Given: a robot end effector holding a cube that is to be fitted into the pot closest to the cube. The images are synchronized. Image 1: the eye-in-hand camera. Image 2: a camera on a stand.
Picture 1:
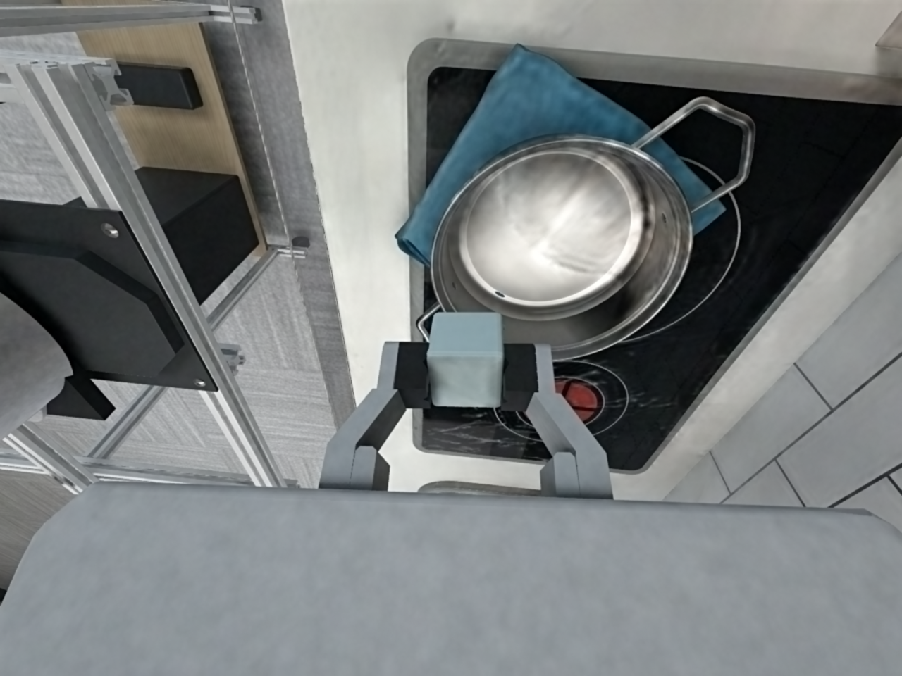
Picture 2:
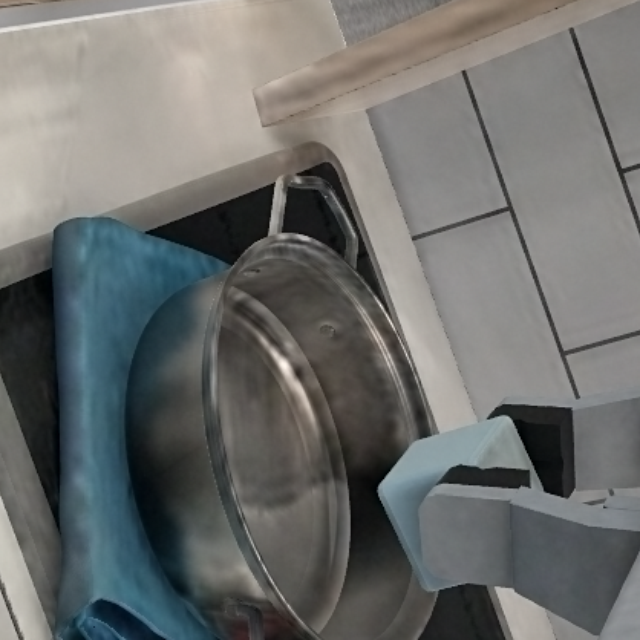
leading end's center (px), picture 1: [468, 337]
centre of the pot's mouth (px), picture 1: [553, 273]
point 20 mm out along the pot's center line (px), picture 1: [560, 303]
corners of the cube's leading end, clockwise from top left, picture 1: [433, 310], [501, 310], [500, 361], [438, 361]
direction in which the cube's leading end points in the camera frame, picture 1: [0.07, -0.64, 0.77]
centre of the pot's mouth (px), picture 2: [338, 443]
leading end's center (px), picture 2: [416, 516]
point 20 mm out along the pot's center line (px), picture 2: [414, 424]
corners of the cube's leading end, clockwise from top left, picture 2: [410, 440], [458, 541], [422, 596], [371, 489]
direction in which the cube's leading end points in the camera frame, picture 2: [-0.79, 0.30, 0.53]
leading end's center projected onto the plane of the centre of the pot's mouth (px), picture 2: [296, 542]
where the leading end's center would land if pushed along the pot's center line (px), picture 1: [471, 291]
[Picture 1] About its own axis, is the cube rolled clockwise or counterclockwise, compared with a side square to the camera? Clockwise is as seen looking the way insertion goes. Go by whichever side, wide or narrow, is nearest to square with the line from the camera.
counterclockwise
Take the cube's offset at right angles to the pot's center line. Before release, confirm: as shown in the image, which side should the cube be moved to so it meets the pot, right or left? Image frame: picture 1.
Right
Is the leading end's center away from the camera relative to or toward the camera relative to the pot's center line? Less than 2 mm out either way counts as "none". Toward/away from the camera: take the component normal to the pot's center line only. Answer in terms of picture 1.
away
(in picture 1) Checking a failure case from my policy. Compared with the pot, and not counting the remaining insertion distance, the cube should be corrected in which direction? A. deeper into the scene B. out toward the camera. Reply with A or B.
B
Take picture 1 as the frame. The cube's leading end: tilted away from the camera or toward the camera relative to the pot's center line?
away
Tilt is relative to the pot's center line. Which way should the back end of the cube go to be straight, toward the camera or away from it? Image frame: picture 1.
Away from the camera, by 2°.
